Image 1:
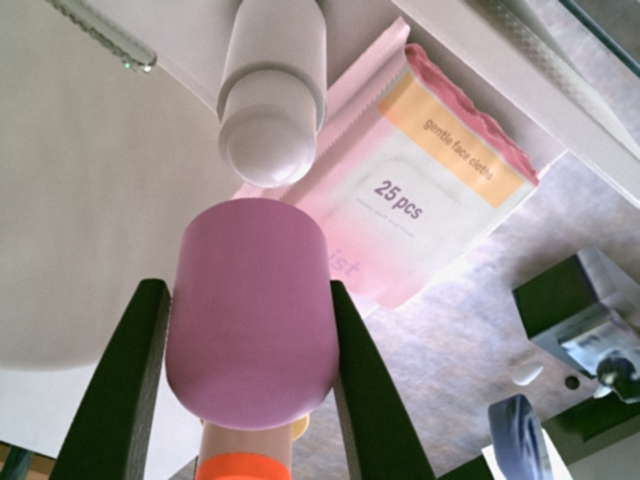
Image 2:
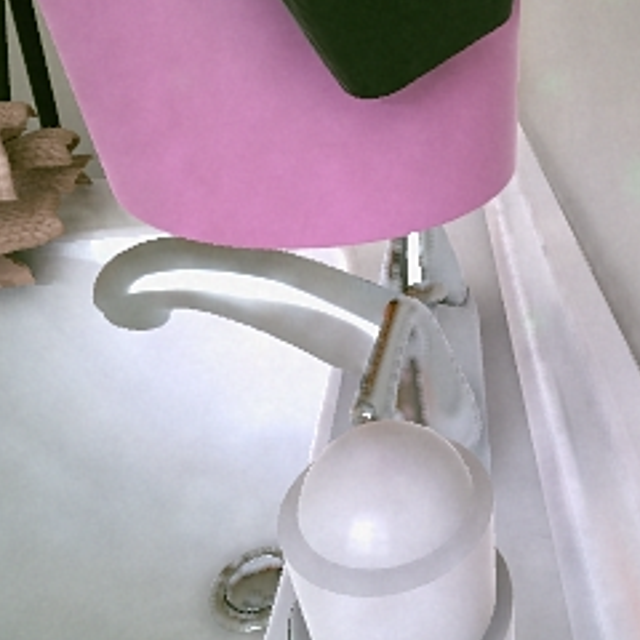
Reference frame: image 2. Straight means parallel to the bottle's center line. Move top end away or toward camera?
away
